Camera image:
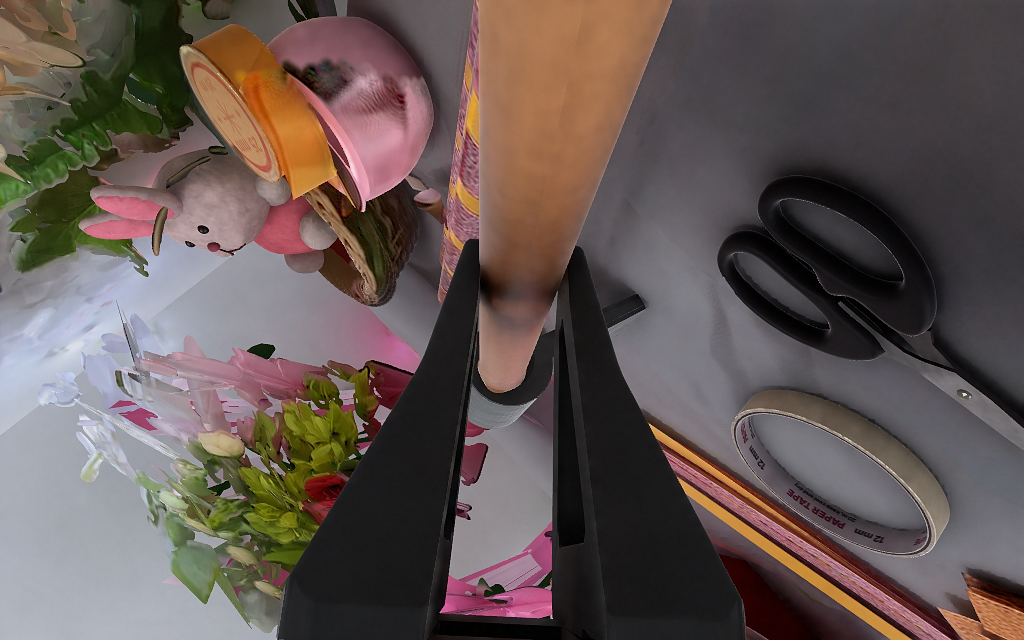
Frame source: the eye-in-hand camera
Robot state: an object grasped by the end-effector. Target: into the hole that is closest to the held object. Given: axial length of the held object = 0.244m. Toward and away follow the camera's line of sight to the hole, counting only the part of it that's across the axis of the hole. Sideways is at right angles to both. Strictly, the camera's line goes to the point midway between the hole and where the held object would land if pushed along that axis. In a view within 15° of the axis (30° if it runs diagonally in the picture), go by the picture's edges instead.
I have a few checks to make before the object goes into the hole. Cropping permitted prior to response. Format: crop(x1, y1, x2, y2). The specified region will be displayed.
crop(420, 300, 570, 450)
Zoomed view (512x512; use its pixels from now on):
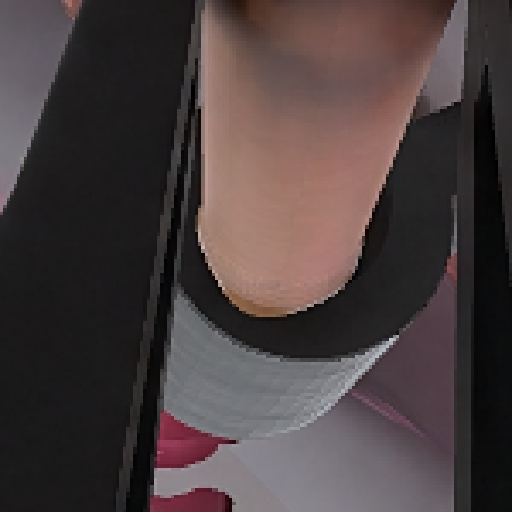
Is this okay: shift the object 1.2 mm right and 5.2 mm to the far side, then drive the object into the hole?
Not yet. Swing the object's tail end 3° right and 7° to the far side, pivoting on its leading end. Then make that move, and slide it straight in.
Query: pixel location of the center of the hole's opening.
[306, 211]
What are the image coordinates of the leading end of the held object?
[280, 234]
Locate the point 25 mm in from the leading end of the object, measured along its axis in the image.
[288, 192]
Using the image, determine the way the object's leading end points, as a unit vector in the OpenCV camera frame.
[-0.05, 0.24, 0.97]
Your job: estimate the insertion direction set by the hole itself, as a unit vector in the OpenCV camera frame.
[-0.16, 0.31, 0.94]
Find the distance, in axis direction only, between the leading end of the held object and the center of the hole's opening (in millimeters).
4.2
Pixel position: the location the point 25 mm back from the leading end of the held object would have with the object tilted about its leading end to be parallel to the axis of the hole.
[314, 176]
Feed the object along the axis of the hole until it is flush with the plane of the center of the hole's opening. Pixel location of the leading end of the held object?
[275, 243]
